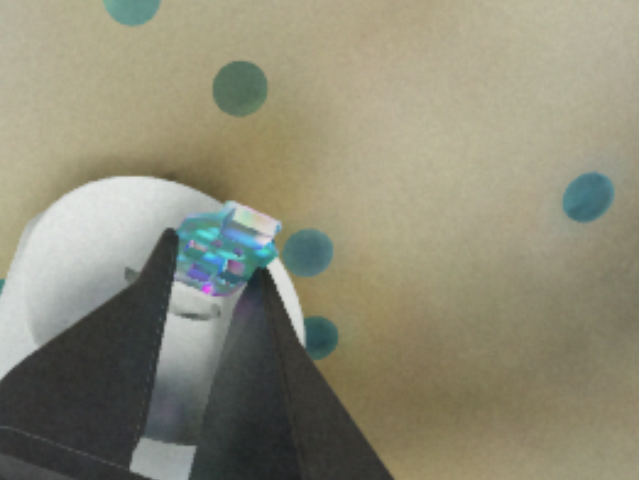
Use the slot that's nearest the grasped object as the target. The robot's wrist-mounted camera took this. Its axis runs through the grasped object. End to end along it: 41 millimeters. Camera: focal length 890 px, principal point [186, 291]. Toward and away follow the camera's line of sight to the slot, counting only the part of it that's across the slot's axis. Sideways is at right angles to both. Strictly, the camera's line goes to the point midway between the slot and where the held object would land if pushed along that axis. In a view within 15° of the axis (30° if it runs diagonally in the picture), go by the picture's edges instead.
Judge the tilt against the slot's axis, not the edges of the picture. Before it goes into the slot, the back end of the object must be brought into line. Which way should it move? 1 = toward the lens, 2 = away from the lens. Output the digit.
2
